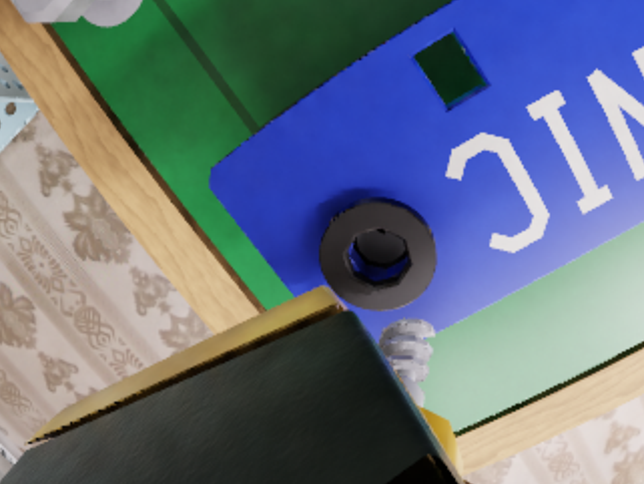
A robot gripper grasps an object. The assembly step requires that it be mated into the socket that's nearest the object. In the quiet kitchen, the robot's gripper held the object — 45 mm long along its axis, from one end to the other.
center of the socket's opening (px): (377, 259)
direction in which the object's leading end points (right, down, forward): [0.21, -0.61, 0.77]
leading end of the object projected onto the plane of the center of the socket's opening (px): (410, 306)
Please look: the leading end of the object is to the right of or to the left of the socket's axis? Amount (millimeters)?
8 mm right
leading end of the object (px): (409, 329)
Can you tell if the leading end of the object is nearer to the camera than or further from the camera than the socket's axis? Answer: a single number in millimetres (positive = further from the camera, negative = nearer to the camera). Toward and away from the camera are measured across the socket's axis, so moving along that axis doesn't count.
10
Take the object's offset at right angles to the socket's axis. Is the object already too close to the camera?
No
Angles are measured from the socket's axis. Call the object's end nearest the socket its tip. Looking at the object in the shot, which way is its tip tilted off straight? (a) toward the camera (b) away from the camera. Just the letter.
a
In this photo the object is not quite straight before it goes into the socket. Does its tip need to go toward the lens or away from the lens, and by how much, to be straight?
Away from the lens, 10°
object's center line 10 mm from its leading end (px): (400, 364)
